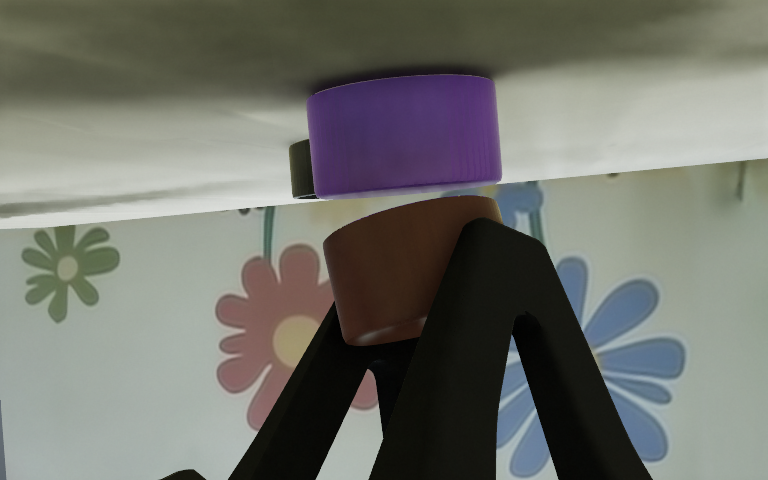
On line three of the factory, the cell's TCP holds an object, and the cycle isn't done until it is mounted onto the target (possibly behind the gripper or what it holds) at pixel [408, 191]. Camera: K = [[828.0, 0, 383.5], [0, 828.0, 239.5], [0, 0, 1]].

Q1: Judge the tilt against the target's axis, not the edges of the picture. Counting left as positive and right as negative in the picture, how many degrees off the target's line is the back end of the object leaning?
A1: -9°
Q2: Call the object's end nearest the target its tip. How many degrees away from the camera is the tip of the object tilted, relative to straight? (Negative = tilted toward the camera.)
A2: 13°
